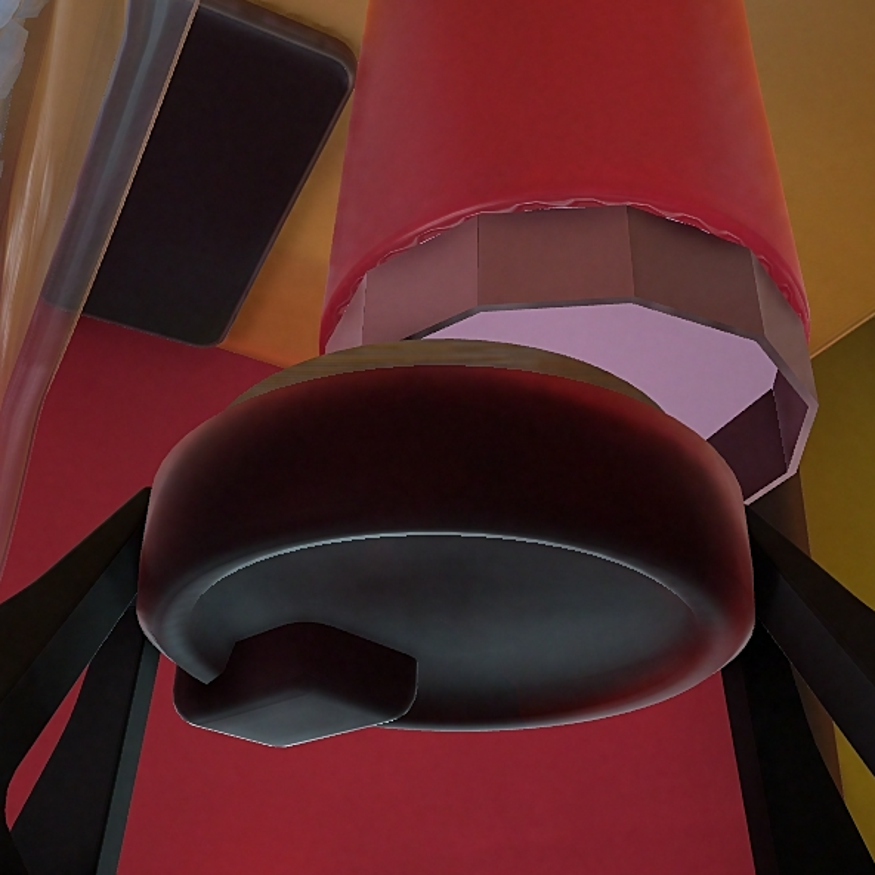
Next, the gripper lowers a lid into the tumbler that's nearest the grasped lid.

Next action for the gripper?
Move the lid 18.3 mm right and 7.3 mm away from the camera. Then guide it straight in.
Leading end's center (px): [443, 480]
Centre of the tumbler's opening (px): [561, 449]
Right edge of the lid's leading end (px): [687, 478]
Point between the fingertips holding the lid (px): [443, 525]
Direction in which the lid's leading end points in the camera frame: [0.04, -0.86, 0.51]
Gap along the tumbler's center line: 9.6 mm
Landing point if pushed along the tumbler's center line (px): [444, 426]
